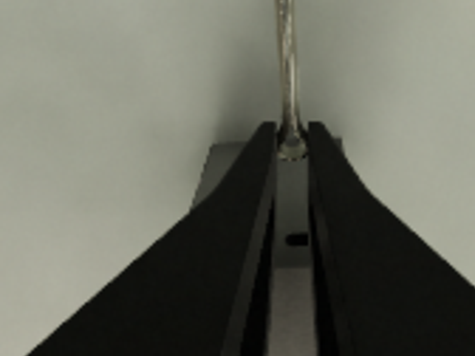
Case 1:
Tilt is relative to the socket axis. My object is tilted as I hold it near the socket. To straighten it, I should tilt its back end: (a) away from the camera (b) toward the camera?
a

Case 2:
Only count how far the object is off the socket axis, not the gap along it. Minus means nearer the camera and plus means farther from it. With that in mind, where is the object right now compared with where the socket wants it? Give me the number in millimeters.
+1.7 mm

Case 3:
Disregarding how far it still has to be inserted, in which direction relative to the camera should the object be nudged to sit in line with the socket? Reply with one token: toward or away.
toward

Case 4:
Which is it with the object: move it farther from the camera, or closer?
Move it closer to the camera, 1.7 mm.

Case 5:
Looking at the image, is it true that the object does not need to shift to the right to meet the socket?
No

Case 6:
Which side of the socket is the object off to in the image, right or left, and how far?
Left, 1.8 mm

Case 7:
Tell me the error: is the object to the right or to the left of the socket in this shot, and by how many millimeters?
To the left, 1.8 millimeters
